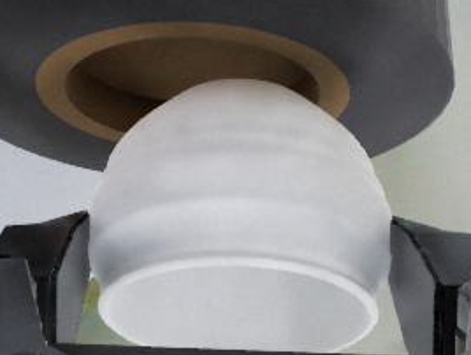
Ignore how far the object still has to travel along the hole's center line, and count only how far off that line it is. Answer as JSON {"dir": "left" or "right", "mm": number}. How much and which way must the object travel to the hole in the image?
{"dir": "left", "mm": 10.7}
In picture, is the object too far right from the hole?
Yes
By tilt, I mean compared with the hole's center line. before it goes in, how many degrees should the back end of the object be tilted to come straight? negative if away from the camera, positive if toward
-7°
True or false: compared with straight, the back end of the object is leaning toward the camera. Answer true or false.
true
